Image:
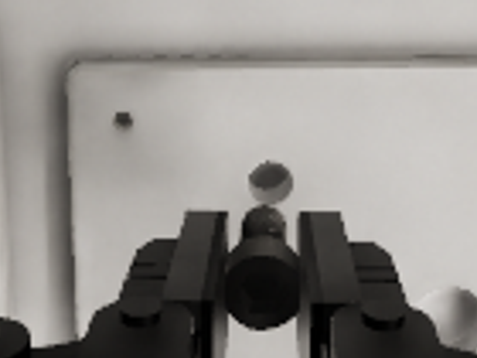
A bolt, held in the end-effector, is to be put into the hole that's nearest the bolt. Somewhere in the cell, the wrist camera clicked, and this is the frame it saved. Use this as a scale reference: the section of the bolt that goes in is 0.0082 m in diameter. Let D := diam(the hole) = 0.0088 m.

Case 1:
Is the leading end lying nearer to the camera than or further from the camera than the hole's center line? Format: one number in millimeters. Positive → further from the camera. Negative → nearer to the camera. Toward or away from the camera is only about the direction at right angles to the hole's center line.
1
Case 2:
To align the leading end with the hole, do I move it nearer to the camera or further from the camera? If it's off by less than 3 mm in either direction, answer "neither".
neither
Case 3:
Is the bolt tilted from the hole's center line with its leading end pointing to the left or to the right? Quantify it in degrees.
5 degrees right
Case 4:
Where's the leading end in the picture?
(263, 225)
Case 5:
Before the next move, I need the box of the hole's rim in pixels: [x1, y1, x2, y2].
[248, 162, 292, 204]
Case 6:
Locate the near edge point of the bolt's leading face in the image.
(258, 204)
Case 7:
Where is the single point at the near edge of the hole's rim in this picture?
(265, 162)
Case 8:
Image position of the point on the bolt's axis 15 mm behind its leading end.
(263, 259)
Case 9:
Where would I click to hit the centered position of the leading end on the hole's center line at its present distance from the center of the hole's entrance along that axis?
(279, 217)
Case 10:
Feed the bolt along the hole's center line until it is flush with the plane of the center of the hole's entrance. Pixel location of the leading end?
(256, 191)
